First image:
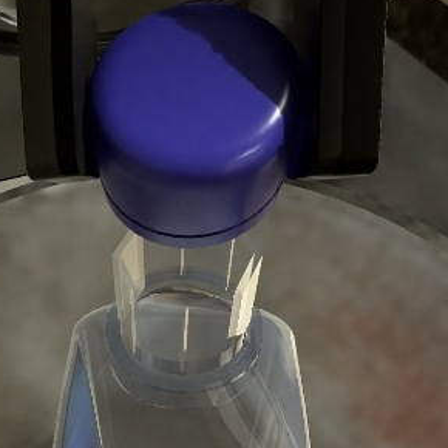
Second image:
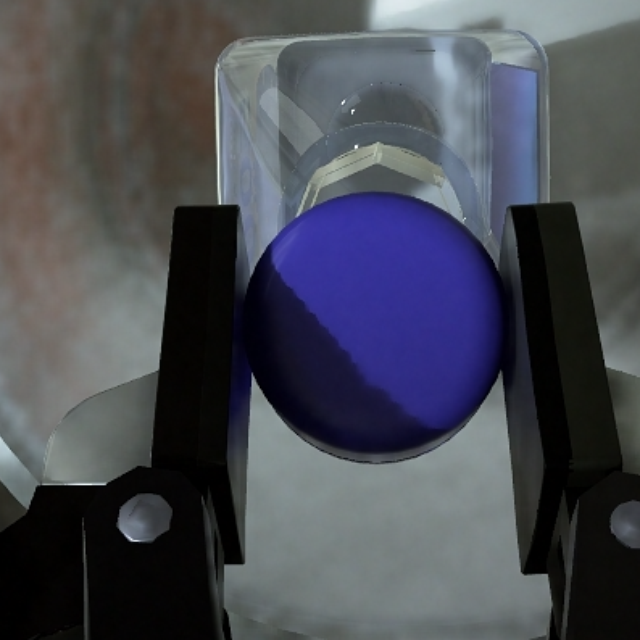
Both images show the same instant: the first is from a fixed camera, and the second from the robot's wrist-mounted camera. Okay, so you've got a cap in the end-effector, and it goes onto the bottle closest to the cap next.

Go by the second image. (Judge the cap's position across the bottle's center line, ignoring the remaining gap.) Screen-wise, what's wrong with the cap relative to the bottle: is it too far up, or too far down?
It's too far down on the screen.
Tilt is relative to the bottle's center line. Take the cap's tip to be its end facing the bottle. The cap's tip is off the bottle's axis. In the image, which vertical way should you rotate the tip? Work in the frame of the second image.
Up
